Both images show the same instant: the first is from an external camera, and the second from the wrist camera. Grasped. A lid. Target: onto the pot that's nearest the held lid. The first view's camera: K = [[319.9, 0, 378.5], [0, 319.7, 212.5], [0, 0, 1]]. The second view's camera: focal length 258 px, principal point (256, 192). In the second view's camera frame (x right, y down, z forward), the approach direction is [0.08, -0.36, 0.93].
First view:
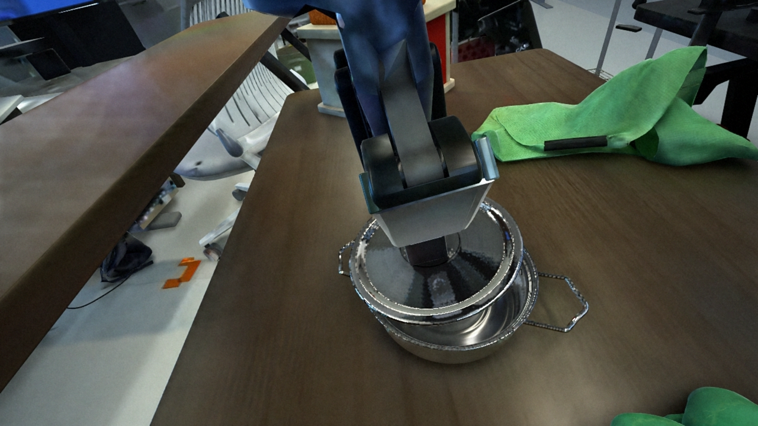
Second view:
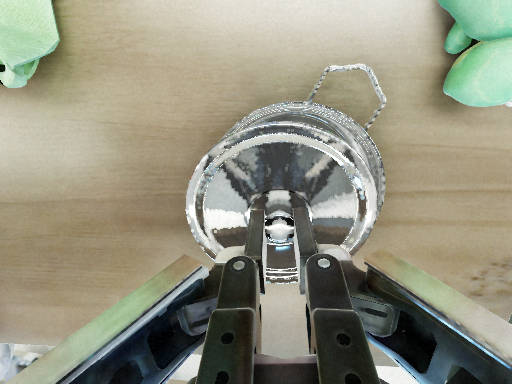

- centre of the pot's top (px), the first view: (444, 267)
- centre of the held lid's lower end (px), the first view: (430, 246)
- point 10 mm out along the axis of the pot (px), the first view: (444, 256)
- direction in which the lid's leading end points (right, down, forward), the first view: [0.28, 0.71, 0.65]
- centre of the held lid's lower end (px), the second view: (279, 214)
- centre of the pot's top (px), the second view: (292, 195)
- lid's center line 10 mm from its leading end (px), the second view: (279, 225)
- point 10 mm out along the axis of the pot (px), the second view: (293, 202)
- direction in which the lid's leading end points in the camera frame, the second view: [0.06, -0.48, 0.87]
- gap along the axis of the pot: 11 mm
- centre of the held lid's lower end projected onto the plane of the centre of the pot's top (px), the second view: (278, 206)
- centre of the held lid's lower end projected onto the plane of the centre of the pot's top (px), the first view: (431, 259)

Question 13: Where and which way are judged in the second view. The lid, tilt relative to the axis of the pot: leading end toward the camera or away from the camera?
toward

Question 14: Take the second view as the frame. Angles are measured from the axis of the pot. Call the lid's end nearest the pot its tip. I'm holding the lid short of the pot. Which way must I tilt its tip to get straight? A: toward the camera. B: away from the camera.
B

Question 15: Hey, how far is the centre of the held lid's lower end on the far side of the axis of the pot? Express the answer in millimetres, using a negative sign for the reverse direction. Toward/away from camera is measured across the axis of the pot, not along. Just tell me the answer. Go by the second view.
6

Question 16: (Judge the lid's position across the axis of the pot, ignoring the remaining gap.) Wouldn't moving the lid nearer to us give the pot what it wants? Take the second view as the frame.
Yes

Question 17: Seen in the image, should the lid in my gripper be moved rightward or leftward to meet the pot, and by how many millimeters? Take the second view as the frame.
Rightward, 8 mm

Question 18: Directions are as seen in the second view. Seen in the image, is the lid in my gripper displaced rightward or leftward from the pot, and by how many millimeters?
Leftward, 8 mm

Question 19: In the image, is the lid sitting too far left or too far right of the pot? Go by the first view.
Left

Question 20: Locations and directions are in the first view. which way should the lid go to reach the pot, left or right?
right
